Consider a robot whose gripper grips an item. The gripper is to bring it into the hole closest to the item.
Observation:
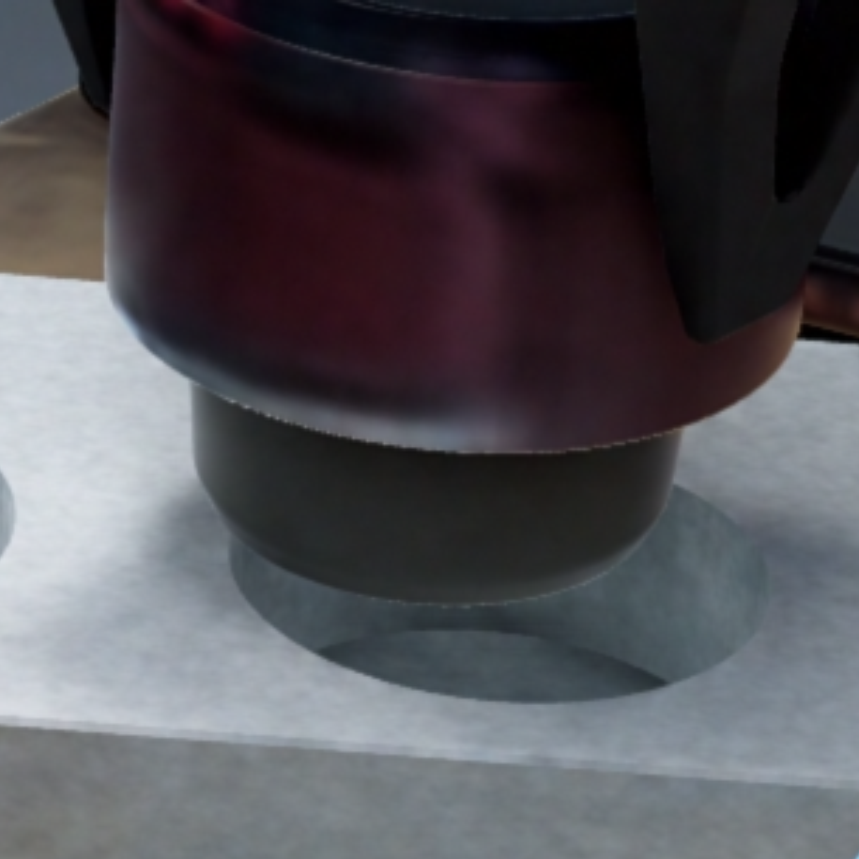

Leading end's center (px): [430, 499]
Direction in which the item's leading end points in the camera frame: [-0.10, 0.86, 0.50]

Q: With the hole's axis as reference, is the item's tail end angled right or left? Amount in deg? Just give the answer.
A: 0°
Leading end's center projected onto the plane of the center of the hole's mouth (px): [428, 526]

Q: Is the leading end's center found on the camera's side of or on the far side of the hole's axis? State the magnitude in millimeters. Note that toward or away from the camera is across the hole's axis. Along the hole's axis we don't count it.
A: Far side, 6.9 mm

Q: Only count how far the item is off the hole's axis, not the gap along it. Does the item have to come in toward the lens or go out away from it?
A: in

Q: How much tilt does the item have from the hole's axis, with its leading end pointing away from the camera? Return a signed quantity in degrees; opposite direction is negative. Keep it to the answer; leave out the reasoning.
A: 1
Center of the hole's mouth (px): [500, 565]
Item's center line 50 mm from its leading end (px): [464, 43]
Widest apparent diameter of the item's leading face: 451 px
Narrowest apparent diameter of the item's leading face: 218 px
